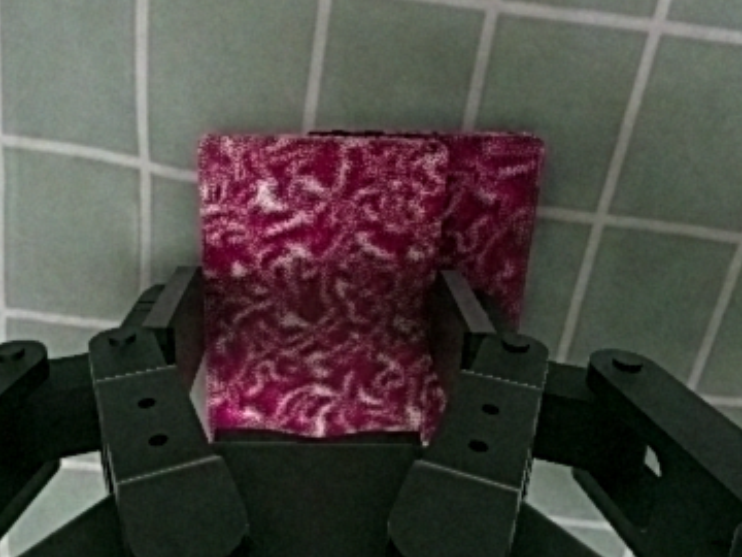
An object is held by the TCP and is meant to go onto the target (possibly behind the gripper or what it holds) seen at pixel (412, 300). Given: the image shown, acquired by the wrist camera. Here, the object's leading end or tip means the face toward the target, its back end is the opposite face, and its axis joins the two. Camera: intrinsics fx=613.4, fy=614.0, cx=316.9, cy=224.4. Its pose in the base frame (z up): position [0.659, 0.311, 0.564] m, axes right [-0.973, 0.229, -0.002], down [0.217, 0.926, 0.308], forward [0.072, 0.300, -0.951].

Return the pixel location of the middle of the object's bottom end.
(317, 306)
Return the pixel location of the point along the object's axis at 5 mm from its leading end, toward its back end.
(317, 314)
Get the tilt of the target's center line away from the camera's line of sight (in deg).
26
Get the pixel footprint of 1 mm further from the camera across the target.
3.5
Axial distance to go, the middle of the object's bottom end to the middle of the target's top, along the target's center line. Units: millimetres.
4 mm
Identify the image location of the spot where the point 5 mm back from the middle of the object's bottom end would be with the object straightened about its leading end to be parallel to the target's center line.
(317, 315)
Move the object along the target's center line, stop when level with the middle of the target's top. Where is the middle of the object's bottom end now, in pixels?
(317, 300)
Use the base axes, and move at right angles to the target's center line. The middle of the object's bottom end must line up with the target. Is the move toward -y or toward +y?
+y
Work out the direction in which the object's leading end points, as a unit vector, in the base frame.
[0.00, 0.02, -1.00]
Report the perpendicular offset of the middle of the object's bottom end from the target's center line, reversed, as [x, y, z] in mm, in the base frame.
[-24.3, 5.9, 0.0]
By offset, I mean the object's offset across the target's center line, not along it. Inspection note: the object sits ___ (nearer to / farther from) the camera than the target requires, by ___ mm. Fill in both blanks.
Nearer to, 5 mm
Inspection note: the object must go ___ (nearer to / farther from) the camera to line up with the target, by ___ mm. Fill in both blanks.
Farther from, 5 mm
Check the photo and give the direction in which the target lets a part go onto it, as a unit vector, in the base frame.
[0.00, 0.00, -1.00]
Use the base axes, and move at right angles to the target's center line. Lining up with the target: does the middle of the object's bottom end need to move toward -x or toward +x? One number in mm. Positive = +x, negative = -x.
-24
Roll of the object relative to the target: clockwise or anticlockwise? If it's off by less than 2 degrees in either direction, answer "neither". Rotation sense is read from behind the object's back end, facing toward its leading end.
neither
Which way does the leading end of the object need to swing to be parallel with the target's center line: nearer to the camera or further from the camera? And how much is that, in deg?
1 degree nearer
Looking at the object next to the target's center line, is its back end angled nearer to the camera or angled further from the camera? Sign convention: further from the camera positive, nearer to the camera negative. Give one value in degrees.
-1
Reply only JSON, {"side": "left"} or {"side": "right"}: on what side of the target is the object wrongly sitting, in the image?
{"side": "left"}
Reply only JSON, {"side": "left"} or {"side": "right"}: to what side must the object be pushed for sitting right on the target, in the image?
{"side": "right"}
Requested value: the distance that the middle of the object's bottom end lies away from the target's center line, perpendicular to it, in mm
25
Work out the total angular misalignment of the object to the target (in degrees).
1
